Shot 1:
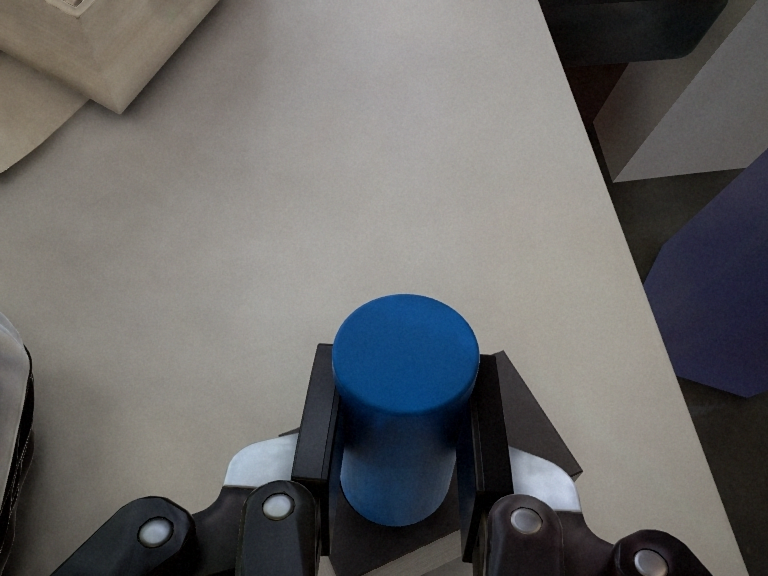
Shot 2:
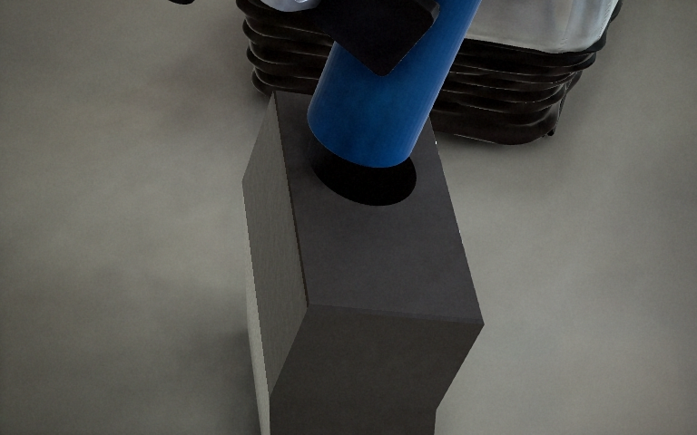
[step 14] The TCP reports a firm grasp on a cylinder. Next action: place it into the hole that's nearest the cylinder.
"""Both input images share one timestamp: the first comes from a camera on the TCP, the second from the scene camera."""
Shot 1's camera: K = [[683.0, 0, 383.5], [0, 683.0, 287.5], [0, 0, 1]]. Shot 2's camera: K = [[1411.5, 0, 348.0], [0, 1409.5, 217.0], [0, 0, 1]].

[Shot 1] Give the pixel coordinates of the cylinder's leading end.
x=395, y=473
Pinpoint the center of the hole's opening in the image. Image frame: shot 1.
x=393, y=472
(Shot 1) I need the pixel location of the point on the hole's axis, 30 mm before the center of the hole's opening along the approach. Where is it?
x=406, y=424
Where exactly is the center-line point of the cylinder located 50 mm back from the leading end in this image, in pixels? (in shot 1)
x=404, y=375
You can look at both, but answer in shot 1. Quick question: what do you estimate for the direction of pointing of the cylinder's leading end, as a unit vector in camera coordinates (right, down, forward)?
[-0.02, 0.62, 0.78]
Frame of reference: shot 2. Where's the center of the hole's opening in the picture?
x=362, y=163
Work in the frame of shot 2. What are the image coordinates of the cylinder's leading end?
x=359, y=131
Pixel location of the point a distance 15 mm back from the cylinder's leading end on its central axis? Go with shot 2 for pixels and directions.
x=378, y=85
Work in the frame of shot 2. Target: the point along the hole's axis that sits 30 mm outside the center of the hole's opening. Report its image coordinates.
x=398, y=76
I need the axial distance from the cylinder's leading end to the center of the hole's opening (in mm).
9.0 mm
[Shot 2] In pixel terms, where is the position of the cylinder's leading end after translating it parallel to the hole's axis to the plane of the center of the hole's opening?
x=348, y=156
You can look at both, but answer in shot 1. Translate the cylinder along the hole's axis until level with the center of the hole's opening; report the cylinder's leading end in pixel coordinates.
x=391, y=486
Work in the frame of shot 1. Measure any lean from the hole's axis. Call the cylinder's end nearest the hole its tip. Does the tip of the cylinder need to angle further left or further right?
Further left
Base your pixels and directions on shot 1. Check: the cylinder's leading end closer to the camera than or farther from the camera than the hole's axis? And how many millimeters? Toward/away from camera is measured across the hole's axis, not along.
closer, 3.9 mm
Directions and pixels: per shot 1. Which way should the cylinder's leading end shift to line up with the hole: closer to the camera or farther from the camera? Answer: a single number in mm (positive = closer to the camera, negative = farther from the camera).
-3.9
